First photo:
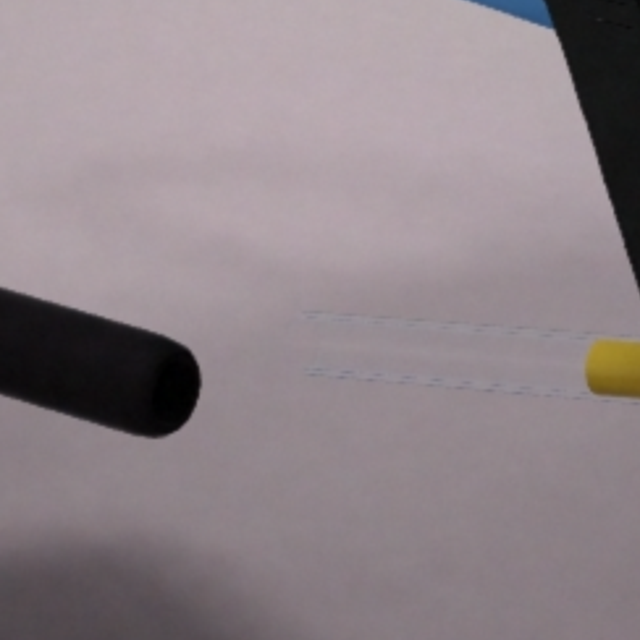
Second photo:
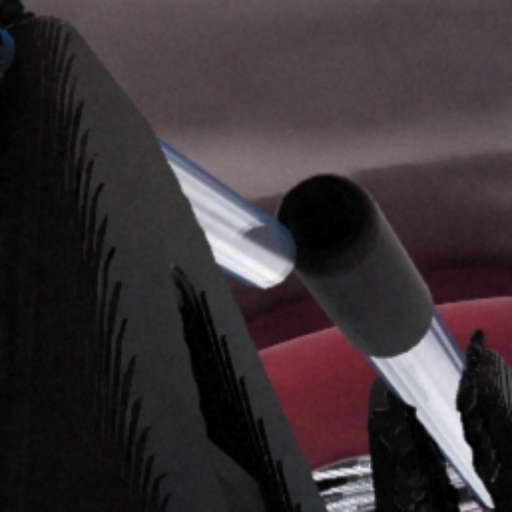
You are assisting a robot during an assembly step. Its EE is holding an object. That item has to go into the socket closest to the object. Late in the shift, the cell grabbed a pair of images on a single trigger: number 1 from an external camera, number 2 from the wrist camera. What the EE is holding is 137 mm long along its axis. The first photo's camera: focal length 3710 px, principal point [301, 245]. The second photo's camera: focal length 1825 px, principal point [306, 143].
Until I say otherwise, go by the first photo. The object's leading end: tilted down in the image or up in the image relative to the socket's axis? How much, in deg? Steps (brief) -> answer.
Leading end at [301, 342]
30 mm back along its center line: [590, 366]
If it were straight, that would be at [586, 435]
The difference has a component of 66.9 px up in the image
At about 11.93 px/mm, that's 66.9 / 11.93 = 5.6 mm
Its rear end leans asin(5.6 / 30) = 11° that way, so its leading end points down in the image
=> down, 11°

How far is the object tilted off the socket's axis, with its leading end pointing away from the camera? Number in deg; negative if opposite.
4
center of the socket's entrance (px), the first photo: [172, 392]
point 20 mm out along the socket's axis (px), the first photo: [350, 453]
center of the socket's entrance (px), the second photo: [321, 217]
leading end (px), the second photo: [262, 253]
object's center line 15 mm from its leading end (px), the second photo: [205, 218]
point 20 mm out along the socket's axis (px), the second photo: [254, 121]
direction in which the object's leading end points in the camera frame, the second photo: [0.25, 0.23, 0.94]
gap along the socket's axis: 11.8 mm
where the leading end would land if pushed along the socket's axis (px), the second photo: [302, 303]
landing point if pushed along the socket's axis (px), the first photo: [196, 308]

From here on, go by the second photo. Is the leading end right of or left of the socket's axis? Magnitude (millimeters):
left, 1.8 mm

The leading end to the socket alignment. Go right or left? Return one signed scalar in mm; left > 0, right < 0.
-1.8

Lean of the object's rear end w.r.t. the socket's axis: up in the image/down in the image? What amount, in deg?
down, 11°

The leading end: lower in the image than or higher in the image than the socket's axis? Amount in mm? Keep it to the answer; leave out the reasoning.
lower, 7.7 mm
